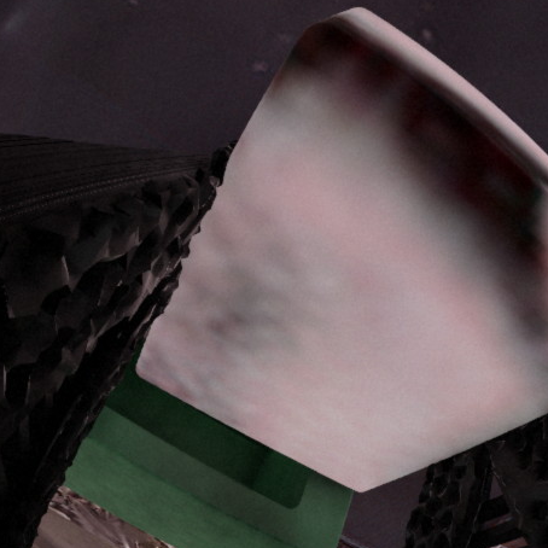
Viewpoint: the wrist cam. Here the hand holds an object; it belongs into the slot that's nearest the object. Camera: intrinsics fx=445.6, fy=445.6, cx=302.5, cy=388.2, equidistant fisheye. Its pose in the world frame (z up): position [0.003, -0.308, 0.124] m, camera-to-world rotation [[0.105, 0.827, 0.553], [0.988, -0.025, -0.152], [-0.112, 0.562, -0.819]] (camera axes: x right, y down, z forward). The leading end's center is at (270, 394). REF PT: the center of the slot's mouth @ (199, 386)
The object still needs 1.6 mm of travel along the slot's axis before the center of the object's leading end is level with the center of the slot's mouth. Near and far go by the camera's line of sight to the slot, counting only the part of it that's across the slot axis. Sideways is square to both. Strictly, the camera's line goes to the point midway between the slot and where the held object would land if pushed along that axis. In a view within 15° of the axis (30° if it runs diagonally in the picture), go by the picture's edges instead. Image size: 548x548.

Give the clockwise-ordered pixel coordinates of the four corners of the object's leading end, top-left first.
(183, 292), (379, 408), (360, 496), (131, 375)
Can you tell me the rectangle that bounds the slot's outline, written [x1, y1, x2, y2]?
[40, 270, 334, 512]
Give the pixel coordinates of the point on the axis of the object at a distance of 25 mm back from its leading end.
(334, 335)
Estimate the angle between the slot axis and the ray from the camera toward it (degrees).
29
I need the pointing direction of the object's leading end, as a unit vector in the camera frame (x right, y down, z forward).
[-0.48, 0.40, 0.78]
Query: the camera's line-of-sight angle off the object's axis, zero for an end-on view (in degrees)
36
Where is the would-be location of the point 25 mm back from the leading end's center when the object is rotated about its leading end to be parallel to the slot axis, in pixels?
(332, 336)
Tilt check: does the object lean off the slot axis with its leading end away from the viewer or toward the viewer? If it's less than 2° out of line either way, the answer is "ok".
ok
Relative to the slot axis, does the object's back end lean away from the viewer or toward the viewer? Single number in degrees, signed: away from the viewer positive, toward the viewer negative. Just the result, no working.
1
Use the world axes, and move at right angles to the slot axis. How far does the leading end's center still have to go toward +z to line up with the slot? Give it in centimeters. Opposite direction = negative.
0.6
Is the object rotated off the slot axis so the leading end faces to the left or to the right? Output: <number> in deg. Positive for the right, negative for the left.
0
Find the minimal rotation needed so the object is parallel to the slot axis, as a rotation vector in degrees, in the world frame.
[1, 1, 1]
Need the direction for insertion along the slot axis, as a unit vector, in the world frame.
[0.71, -0.59, -0.37]
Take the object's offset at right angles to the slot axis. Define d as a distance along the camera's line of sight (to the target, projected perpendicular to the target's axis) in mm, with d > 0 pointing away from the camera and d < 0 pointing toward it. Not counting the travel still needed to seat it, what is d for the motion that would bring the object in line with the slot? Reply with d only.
-9
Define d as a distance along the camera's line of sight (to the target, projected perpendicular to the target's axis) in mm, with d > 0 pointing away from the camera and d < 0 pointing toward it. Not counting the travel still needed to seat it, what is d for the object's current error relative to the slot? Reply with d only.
9
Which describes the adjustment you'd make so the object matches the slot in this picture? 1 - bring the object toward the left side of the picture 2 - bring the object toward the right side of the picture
1
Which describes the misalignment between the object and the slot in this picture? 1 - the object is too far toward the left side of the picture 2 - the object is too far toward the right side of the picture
2
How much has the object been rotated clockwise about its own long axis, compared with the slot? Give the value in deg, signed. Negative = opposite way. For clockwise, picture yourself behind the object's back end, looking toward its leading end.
-3
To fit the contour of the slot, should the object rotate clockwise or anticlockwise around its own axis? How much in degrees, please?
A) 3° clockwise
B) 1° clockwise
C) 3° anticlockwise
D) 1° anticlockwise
A
